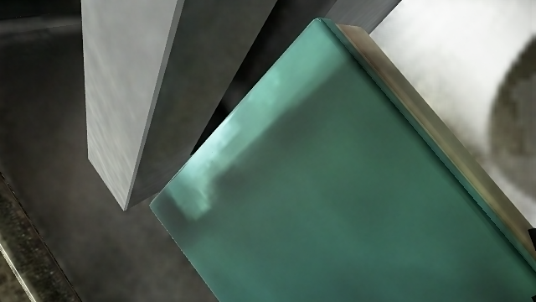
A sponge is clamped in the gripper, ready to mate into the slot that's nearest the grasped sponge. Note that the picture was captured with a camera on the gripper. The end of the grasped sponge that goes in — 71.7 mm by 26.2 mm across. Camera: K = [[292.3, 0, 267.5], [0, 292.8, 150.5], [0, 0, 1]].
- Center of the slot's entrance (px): (251, 88)
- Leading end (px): (236, 125)
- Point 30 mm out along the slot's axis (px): (310, 164)
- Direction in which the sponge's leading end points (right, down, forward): [-0.62, -0.78, 0.07]
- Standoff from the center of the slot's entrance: 10.0 mm
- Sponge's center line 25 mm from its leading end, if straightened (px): (294, 202)
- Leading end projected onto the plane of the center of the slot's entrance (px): (214, 95)

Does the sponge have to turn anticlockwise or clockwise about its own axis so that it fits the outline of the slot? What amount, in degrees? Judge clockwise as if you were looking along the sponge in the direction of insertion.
Anticlockwise, 14°

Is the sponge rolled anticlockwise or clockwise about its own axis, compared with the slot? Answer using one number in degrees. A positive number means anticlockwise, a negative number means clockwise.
-14

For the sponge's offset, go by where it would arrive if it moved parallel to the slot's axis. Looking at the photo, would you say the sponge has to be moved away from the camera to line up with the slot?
Yes

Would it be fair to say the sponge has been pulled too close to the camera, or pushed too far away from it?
pulled

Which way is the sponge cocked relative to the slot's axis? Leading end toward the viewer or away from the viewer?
Toward

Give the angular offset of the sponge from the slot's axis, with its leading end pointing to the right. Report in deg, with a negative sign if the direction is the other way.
-1

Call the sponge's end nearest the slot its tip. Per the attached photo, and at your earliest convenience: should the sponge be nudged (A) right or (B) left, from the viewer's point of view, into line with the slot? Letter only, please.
A

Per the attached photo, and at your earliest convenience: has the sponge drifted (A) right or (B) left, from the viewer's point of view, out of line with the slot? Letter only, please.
B
